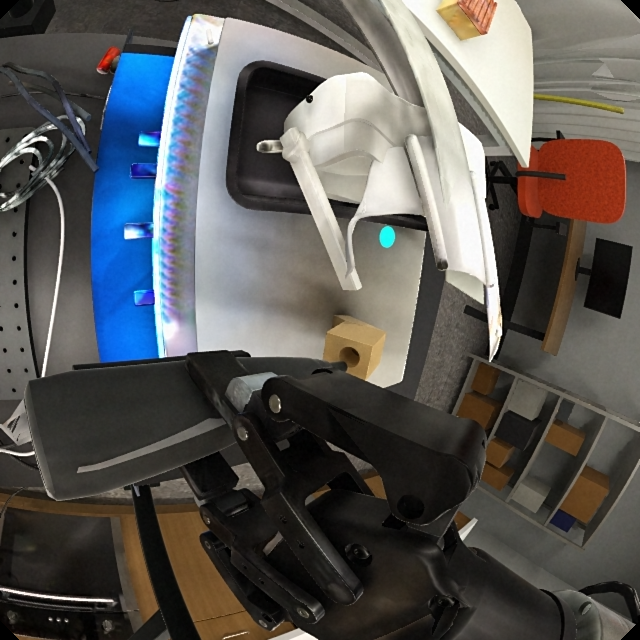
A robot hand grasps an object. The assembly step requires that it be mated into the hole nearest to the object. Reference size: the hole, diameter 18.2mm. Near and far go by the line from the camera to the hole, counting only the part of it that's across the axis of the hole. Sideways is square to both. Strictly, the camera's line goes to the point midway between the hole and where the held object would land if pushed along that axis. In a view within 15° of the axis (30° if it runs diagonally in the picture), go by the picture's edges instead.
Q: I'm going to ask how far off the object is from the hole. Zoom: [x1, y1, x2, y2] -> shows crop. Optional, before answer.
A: [300, 320, 400, 420]
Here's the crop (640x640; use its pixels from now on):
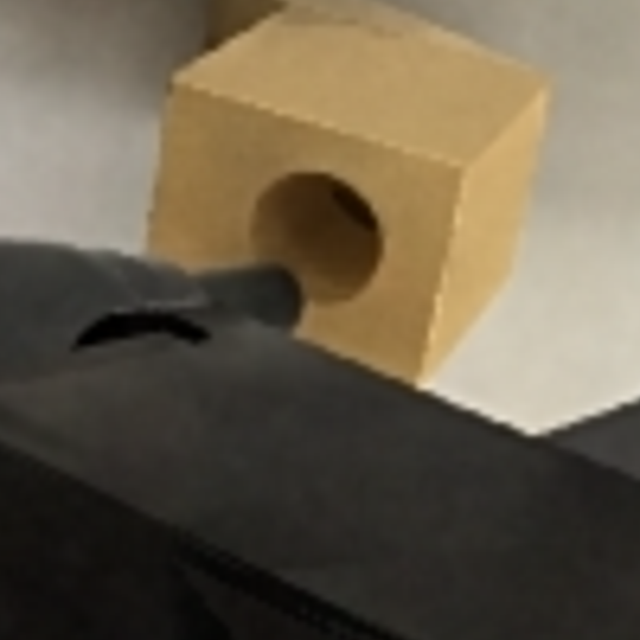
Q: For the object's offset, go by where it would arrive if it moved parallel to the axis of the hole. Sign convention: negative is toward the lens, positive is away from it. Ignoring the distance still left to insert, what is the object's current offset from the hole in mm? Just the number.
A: 7.3
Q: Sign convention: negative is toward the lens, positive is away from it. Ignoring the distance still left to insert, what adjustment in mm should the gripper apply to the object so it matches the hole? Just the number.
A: -7.3
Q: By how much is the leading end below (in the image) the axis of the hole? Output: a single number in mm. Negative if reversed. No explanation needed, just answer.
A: 2.0
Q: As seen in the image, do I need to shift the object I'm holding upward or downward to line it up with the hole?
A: upward
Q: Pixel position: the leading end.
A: (269, 301)
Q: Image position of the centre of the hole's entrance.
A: (315, 238)
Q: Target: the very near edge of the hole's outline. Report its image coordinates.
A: (361, 195)
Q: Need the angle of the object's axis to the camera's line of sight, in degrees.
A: 30°
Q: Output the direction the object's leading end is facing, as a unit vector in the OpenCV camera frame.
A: [0.53, -0.02, 0.85]
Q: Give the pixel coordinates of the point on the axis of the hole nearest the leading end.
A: (295, 256)
